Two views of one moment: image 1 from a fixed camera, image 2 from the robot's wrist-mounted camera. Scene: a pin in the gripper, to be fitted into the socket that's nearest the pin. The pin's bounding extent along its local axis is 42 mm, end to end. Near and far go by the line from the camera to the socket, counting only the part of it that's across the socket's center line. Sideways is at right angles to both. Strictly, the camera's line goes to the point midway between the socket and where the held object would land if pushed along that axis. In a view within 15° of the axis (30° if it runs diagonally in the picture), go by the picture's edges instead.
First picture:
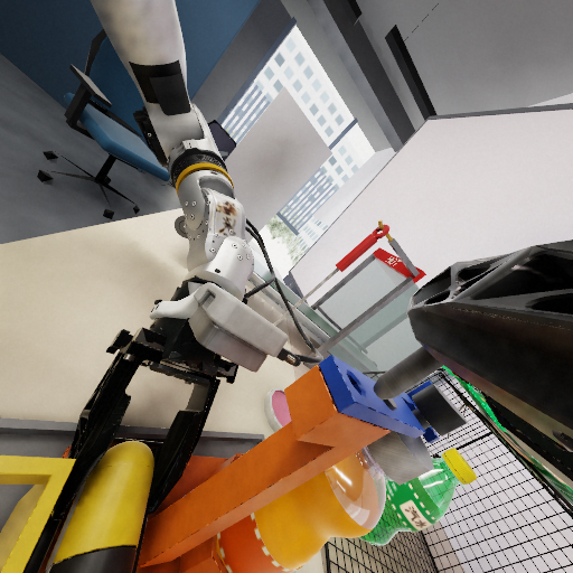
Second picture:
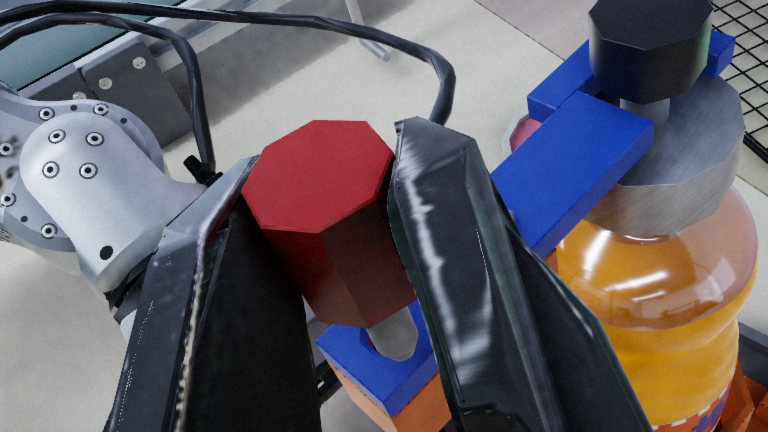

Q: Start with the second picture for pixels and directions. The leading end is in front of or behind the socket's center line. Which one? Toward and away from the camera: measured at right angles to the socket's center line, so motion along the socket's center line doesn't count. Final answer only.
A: In front
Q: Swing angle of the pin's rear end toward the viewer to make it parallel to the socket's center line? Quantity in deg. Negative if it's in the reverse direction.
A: 1
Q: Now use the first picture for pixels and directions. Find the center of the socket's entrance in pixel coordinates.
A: x=356, y=383
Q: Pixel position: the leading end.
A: x=377, y=393
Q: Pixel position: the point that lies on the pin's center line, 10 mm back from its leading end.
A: x=402, y=376
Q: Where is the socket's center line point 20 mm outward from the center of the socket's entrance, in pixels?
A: x=402, y=350
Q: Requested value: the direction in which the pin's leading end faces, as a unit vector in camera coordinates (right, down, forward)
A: [-0.71, 0.67, 0.23]
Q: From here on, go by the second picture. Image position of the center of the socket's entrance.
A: x=388, y=329
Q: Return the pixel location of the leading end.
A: x=402, y=350
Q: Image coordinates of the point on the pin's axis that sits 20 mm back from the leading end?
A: x=367, y=279
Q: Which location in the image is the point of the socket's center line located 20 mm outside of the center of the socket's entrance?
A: x=357, y=262
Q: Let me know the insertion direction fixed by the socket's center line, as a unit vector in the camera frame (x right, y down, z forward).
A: [0.24, 0.62, 0.75]
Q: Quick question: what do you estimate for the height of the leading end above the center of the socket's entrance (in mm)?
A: 5.2
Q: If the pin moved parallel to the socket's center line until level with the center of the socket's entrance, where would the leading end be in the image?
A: x=409, y=365
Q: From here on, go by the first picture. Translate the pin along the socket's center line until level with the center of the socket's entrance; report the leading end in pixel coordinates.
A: x=364, y=402
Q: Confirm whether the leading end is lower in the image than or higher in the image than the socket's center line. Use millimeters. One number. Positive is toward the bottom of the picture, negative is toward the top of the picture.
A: 6.0
